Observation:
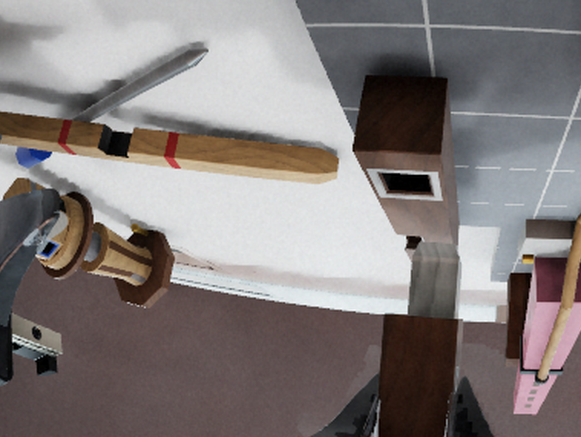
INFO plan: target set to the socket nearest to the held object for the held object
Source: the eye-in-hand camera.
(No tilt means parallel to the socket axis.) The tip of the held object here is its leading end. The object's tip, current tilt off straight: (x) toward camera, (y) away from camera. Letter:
x
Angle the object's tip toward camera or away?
away
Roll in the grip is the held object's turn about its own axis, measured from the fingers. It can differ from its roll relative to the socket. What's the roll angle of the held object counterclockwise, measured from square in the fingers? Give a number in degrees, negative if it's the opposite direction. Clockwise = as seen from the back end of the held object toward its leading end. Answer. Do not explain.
2
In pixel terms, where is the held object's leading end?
(439, 245)
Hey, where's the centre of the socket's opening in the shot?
(406, 185)
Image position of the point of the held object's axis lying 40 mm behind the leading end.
(425, 422)
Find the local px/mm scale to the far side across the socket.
1.5
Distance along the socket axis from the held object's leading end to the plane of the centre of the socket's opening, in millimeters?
13.1 mm
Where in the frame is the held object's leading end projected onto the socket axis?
(400, 240)
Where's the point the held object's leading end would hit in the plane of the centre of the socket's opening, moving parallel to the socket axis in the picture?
(443, 191)
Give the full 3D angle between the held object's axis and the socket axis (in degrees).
6 degrees
